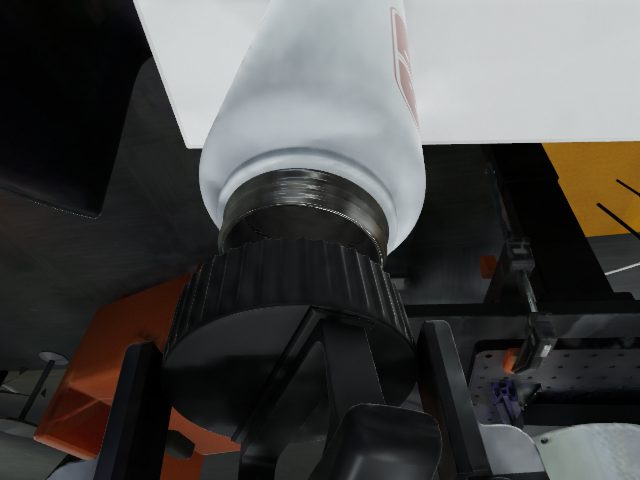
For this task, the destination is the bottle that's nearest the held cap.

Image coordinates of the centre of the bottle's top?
(301, 263)
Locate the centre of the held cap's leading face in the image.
(291, 319)
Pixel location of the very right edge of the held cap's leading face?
(397, 323)
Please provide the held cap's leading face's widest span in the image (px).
223
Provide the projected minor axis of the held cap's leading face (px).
144
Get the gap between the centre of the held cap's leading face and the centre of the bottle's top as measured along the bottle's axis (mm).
22.9
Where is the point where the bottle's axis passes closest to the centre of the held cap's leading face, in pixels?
(293, 320)
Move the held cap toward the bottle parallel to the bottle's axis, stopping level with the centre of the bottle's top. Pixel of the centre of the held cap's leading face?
(299, 262)
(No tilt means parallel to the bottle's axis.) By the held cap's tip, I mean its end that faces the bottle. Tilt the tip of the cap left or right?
Right
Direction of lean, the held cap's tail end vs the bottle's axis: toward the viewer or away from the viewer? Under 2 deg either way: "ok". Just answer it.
Toward
